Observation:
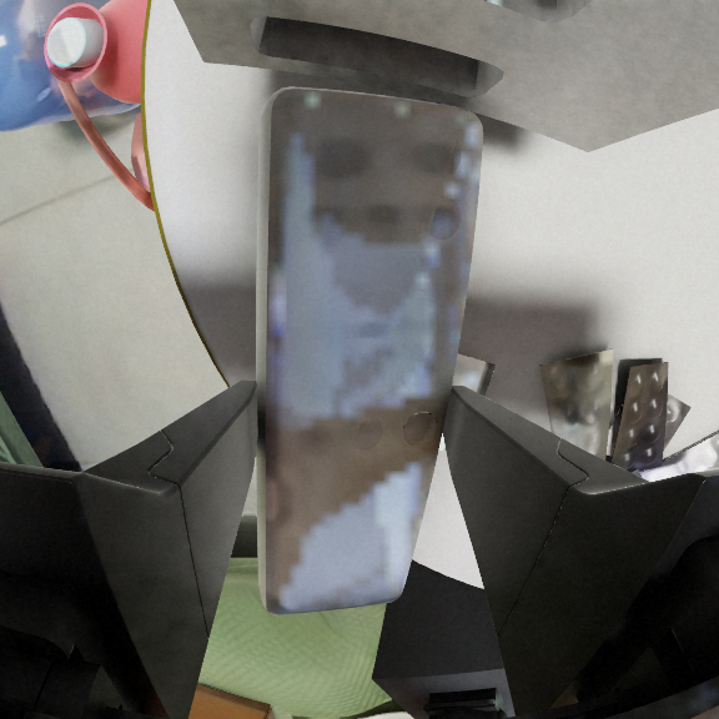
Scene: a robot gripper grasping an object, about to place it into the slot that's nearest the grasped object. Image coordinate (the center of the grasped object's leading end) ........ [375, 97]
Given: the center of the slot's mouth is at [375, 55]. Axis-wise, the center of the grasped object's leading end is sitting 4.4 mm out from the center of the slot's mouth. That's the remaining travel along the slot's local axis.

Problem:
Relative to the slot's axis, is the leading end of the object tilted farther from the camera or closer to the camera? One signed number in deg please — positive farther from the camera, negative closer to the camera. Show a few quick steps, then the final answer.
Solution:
If it were straight, the object would be seen about 68° from end-on
It's seen about 81° from end-on
Its back end leans 81 - 68 = 13° farther from the camera, so its leading end points closer to the camera
Answer: -13
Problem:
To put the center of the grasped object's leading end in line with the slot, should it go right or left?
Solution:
Left
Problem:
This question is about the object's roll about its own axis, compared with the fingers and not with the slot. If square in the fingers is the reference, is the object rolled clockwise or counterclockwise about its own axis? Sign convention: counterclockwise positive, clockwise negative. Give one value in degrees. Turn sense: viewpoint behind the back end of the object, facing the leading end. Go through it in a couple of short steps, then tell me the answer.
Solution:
Across its leading end, its midline runs from [271, 89] to [465, 111]
Square in the fingers, that would run from [271, 92] to [473, 110]
So it's rolled about 11° clockwise
Answer: -11
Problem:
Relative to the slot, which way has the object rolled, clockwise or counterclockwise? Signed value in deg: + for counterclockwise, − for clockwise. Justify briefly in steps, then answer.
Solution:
Across its leading end, its midline runs from [271, 89] to [465, 111]
Matched to the slot, that would run from [271, 92] to [473, 110]
So it's rolled about 11° clockwise
Answer: -11
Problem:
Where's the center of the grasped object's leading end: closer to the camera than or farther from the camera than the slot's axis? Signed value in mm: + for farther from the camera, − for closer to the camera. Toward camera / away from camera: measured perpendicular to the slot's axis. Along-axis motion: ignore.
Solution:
10.2
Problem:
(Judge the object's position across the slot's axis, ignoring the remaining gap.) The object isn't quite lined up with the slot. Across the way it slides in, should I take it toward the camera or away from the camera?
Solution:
toward
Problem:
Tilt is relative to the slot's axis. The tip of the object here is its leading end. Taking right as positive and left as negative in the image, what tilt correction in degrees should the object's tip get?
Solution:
6°
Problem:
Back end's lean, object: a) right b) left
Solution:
a
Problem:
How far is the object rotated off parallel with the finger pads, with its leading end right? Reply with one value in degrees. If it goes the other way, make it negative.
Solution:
1
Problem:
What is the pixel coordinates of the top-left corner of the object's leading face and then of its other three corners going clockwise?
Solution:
[275, 82], [481, 109], [451, 114], [267, 94]
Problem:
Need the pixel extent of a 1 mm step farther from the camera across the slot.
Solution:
2.4
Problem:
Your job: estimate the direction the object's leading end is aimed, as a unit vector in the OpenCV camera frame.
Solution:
[0.04, -0.92, -0.39]
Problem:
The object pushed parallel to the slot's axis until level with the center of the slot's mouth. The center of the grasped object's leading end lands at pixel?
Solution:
[378, 78]
